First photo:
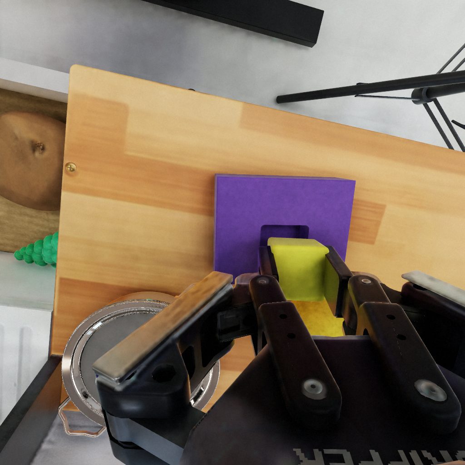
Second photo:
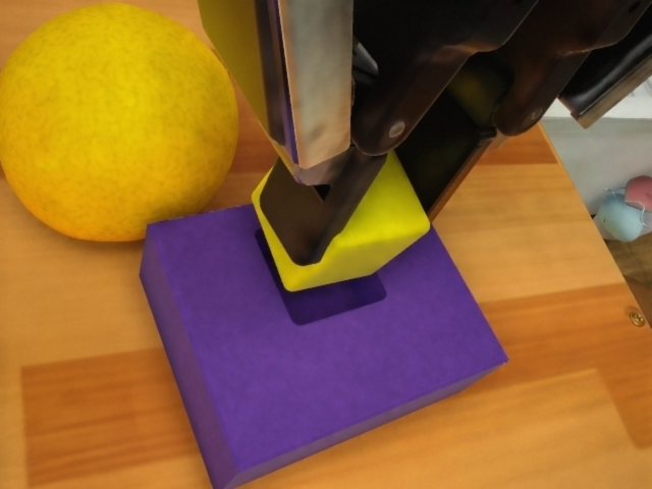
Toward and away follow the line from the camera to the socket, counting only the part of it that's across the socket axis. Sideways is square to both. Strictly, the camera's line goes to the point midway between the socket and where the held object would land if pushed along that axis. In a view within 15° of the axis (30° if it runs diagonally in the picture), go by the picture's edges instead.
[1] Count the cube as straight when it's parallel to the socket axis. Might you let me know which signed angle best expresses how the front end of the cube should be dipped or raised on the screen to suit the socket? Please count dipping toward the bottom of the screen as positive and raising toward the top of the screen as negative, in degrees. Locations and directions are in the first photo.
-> -6.5°
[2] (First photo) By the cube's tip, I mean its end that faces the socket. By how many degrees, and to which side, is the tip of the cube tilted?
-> 7.5° to the right
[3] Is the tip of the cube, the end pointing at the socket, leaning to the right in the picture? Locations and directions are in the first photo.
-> Yes
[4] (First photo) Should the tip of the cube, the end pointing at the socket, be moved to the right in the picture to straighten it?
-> No
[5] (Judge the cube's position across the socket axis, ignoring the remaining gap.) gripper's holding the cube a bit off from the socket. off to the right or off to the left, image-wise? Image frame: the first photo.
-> to the right
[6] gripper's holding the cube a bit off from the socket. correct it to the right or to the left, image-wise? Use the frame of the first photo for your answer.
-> to the left
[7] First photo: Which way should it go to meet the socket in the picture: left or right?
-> Left
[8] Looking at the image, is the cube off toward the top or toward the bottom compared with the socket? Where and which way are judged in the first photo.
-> It's off toward the bottom of the image.
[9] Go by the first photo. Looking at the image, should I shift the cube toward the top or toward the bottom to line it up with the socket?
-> Shift it toward the top of the image.
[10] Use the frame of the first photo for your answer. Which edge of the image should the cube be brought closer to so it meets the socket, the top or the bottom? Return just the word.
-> top
